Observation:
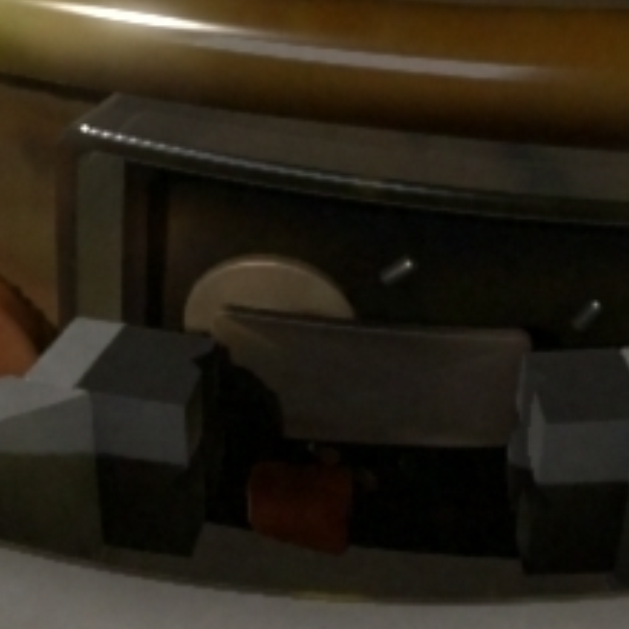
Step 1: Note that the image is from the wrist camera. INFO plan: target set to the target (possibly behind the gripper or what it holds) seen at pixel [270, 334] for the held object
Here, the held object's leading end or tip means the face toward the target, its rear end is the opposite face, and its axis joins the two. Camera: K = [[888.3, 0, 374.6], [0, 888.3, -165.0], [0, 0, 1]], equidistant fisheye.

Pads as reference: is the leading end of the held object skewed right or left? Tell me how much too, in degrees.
Can't tell exactly from this view: probably between 22° left and 12° right. I'd look again from closer, or from another side.

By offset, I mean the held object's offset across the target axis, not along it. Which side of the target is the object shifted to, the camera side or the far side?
The camera side, 4.4 mm.

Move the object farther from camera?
Yes

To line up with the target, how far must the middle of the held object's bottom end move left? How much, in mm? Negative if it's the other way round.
11.1

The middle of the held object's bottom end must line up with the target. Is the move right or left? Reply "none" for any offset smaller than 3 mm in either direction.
Left

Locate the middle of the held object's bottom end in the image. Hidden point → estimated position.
(370, 375)

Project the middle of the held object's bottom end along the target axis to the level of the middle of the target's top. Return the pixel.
(375, 322)
